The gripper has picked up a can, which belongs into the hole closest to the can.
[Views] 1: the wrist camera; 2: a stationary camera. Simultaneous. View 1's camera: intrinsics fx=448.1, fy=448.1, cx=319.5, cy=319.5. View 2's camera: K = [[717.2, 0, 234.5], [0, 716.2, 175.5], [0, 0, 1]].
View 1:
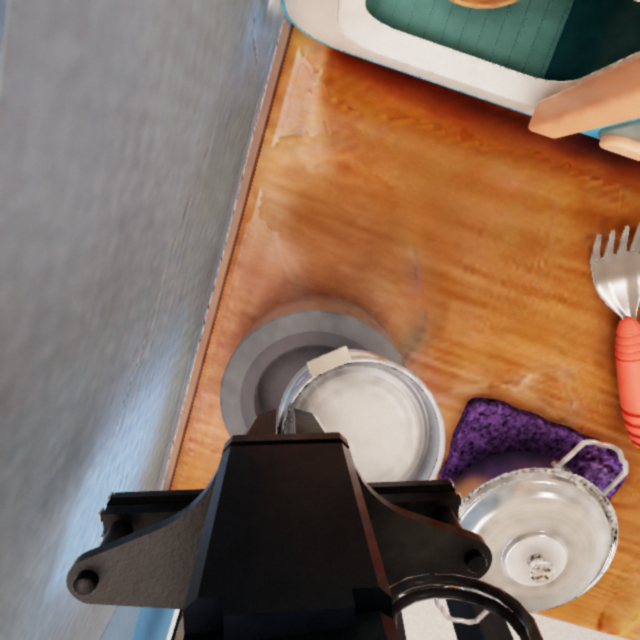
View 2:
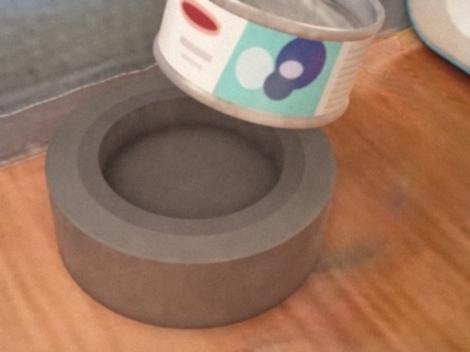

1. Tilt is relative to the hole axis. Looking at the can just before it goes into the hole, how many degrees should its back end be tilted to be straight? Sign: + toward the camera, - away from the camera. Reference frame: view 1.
-14°
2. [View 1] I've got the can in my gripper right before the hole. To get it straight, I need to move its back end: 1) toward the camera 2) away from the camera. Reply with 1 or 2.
2
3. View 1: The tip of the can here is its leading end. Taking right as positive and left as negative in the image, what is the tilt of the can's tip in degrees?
-6°
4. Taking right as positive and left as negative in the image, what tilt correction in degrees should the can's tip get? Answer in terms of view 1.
6°
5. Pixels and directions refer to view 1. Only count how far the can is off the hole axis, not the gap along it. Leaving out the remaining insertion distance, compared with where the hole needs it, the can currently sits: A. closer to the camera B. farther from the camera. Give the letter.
A
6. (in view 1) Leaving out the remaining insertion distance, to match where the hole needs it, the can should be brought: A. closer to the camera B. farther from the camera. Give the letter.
B
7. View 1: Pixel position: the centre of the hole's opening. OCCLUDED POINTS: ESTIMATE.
(315,403)
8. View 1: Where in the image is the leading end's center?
(349,421)
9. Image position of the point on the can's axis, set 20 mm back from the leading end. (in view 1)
(357,433)
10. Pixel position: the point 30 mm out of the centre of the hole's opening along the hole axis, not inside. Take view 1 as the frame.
(314,431)
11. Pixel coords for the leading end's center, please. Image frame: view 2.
(251,72)
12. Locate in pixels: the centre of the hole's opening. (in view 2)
(192,152)
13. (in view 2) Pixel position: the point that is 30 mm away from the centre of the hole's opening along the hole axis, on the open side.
(193,84)
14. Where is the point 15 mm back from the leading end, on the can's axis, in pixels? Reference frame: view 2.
(265,31)
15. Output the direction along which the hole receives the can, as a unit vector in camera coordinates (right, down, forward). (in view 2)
[-0.05, 0.74, 0.67]
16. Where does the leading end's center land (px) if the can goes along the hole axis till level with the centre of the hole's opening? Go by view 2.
(244,159)
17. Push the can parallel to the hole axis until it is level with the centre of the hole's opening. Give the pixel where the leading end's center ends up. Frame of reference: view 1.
(346,387)
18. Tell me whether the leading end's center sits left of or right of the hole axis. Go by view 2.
right
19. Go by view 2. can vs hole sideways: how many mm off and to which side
19 mm, right
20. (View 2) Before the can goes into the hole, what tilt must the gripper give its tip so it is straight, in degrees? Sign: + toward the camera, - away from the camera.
-8°
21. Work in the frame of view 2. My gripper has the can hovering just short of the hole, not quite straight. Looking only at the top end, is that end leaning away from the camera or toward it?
Away from the camera.
